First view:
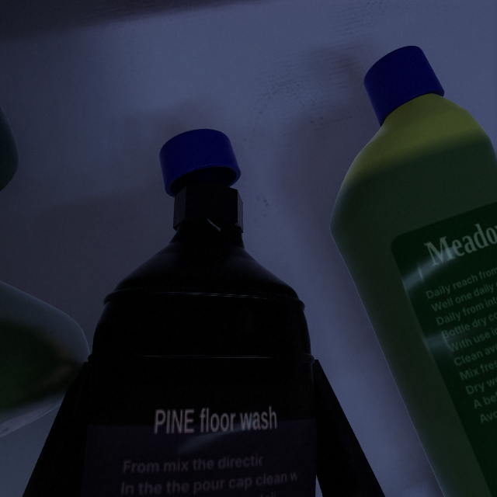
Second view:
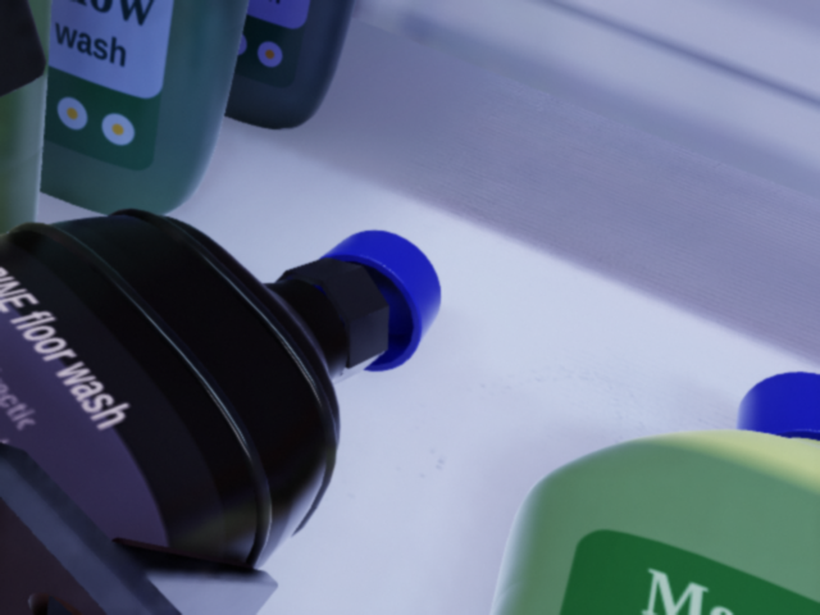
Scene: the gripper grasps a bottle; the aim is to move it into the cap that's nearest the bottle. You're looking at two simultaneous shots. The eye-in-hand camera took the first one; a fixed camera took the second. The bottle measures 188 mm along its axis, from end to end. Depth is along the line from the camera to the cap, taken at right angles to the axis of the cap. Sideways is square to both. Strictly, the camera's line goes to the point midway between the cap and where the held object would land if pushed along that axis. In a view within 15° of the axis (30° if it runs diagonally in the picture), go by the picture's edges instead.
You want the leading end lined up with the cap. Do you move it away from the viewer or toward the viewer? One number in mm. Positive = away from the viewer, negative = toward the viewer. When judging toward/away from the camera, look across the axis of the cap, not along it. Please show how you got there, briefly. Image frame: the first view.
The first view: leading end at [209, 199], cap at [203, 183]
The second view: leading end at [344, 314], cap at [358, 314]
Let g be the gap along the axis, d the offset away from the first view's camera, and s the offset to the right in the first view
s ≈ 0.6 mm
In the first view it looks 6.6 mm out along the axis: 0.92 g + 0.38 d = 6.6
In the second view it looks -2.4 mm across the axis (right is positive): 0.5 d + 0.87 s = -2.4
Solving: g = 9.6 mm, d = -5.8 mm
Final answer: 5.8

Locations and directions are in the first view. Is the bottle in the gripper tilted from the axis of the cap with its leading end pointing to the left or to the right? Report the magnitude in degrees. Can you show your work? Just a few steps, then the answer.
Leading end at [209, 199]
50 mm back along its center line: [206, 324]
If it were straight, that would be at [241, 321]
The difference has a component of 34.4 px to the left
At about 2.75 px/mm, that's 34.4 / 2.75 = 12.5 mm
Its tail end leans asin(12.5 / 50) = 14° that way, so its leading end points to the right
Final answer: Right, 14°

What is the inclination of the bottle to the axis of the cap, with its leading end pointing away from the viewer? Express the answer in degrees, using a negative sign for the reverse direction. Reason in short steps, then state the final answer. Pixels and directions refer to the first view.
If it were straight, the bottle would be seen about 70° from end-on
It's seen about 62° from end-on
Its tail end leans 70 - 62 = 8° toward the viewer, so its leading end points away from the viewer
Final answer: 8
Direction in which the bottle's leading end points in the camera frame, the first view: [-0.01, -0.94, 0.35]
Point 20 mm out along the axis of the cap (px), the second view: [319, 357]
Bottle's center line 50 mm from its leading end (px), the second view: [170, 385]
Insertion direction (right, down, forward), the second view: [0.39, -0.47, 0.79]
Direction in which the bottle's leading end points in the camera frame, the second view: [0.59, -0.26, 0.77]
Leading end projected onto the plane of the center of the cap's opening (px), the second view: [362, 295]
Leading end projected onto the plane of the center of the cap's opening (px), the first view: [203, 177]
